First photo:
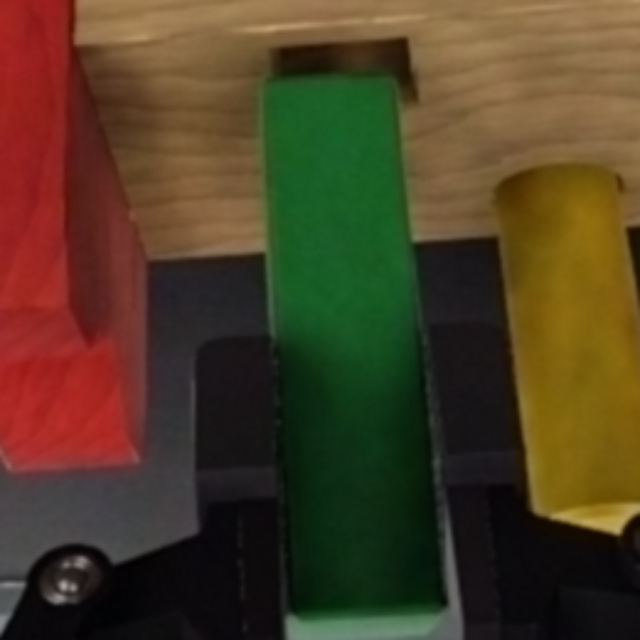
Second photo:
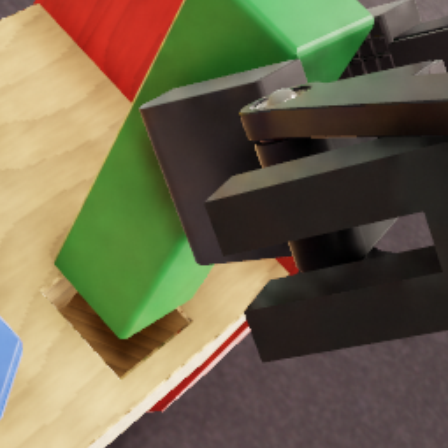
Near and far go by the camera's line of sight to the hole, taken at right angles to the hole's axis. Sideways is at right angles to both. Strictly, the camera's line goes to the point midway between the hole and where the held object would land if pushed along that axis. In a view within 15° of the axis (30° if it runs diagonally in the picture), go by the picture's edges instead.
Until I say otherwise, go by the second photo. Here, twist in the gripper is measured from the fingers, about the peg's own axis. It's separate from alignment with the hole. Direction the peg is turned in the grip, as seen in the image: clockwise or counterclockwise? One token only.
clockwise

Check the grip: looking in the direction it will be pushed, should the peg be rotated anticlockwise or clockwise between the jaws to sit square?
It should be rotated anticlockwise between the jaws.

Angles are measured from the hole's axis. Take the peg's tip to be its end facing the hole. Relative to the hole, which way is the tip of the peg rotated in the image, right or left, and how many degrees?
Right, 6 degrees

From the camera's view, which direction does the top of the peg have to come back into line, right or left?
Right

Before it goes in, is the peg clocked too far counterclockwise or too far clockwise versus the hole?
clockwise

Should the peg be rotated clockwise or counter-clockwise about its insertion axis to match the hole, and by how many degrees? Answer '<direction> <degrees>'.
counter-clockwise 5

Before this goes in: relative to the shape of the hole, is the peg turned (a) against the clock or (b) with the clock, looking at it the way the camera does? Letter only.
b

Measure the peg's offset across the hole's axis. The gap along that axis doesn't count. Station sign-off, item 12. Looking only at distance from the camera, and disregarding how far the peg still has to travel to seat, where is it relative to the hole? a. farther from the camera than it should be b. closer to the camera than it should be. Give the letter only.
a

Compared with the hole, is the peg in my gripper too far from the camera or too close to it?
It's too far from the camera.

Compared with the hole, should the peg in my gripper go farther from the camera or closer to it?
It should go closer to the camera.
